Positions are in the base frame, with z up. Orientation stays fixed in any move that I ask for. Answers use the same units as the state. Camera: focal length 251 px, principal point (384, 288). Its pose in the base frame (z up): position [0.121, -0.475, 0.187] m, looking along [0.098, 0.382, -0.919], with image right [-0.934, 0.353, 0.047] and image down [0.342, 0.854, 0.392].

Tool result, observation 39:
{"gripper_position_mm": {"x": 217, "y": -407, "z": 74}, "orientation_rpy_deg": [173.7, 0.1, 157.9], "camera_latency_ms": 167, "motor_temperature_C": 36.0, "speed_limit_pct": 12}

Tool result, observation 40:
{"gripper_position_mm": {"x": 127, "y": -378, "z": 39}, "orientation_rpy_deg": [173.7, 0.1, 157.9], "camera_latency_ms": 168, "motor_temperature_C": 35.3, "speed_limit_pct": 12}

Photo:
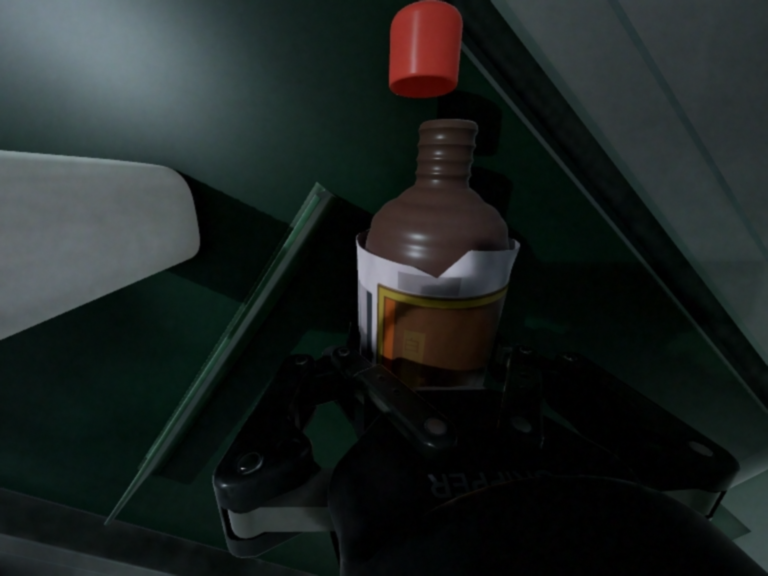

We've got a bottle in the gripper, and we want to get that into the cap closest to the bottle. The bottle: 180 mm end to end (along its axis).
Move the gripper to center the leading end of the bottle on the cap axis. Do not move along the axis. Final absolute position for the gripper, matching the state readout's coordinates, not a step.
{"x": 137, "y": -382, "z": 33}
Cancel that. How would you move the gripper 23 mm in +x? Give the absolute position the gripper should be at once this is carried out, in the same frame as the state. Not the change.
{"x": 150, "y": -378, "z": 39}
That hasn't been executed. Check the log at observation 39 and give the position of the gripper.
{"x": 217, "y": -407, "z": 74}
